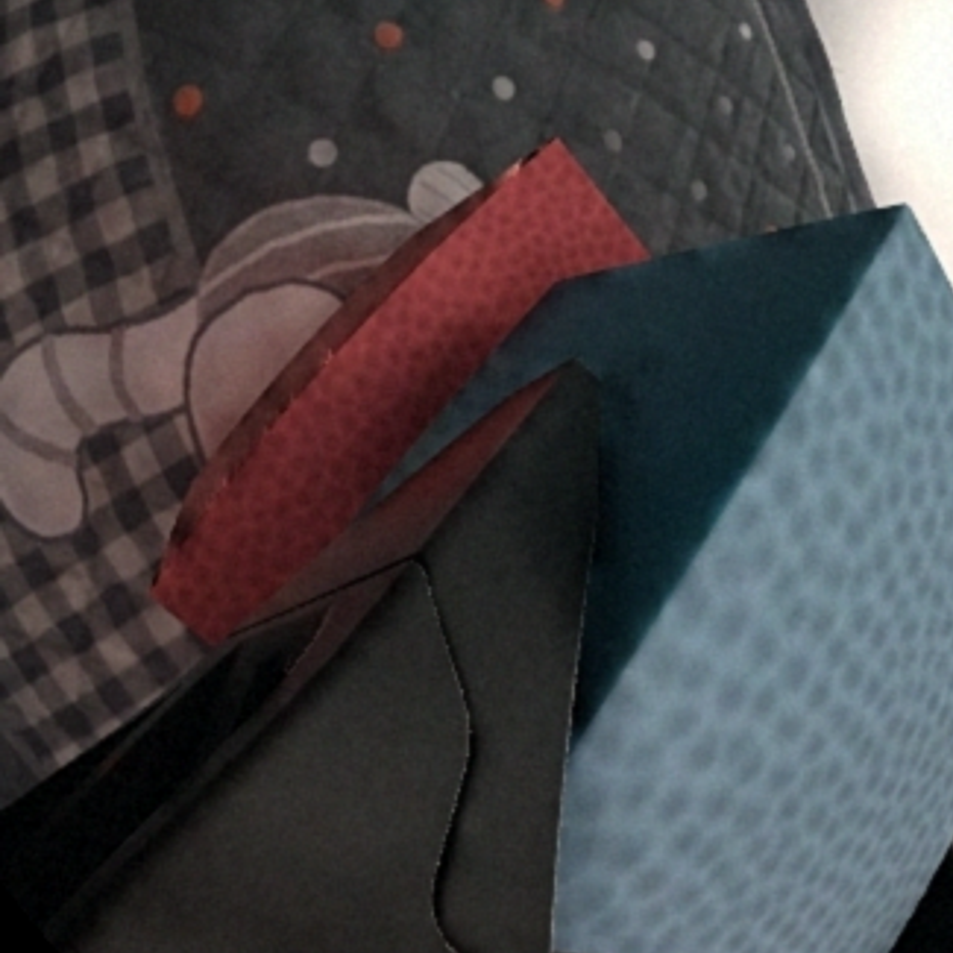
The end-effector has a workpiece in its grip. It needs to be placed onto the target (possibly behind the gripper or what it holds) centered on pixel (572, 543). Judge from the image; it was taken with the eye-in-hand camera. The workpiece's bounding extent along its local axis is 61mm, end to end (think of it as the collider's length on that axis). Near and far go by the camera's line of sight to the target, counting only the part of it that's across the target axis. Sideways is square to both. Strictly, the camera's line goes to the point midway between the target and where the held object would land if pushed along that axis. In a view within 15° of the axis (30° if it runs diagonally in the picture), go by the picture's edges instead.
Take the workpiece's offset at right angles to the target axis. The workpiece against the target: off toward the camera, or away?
toward the camera

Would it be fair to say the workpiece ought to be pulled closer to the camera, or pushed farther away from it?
pushed

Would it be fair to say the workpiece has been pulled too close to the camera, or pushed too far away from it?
pulled
